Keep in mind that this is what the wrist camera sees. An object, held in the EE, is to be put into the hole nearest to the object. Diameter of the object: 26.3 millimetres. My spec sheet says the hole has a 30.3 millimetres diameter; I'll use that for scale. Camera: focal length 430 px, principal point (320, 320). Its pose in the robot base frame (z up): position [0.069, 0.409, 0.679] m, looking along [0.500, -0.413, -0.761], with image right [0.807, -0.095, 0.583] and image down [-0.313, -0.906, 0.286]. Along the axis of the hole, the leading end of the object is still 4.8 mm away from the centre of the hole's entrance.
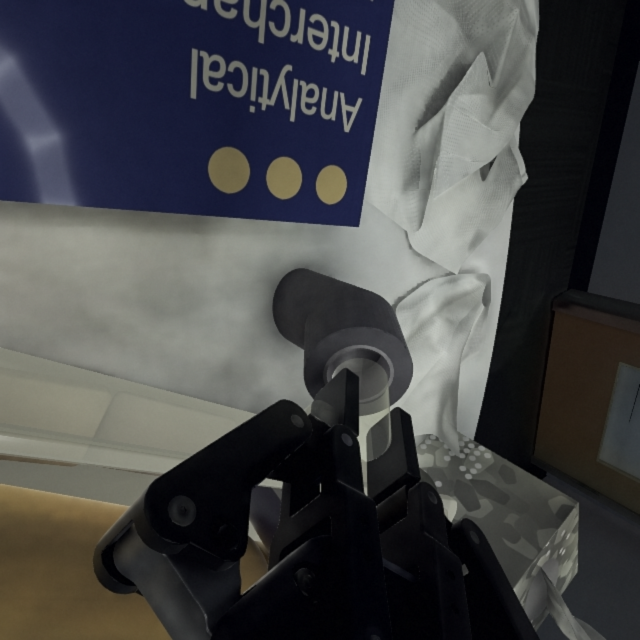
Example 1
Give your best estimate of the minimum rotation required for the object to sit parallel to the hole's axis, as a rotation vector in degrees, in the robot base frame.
[1, 6, 1]

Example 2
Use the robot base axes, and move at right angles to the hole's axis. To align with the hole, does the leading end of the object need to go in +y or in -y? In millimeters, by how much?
+y, 0.5 mm

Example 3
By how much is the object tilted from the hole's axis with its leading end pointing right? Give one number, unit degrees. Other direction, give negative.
6

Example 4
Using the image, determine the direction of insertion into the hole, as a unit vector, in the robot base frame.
[0.58, 0.08, -0.81]

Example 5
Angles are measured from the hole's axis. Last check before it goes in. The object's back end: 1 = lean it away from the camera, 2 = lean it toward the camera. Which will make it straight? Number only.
1
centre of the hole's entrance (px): (358, 374)
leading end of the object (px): (359, 381)
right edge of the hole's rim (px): (390, 370)
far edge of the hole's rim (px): (362, 399)
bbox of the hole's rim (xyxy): [326, 348, 390, 399]
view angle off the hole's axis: 37°
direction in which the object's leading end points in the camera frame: [0.09, -0.47, 0.88]
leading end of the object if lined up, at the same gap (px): (359, 381)
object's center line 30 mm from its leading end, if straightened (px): (367, 426)
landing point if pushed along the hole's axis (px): (358, 375)
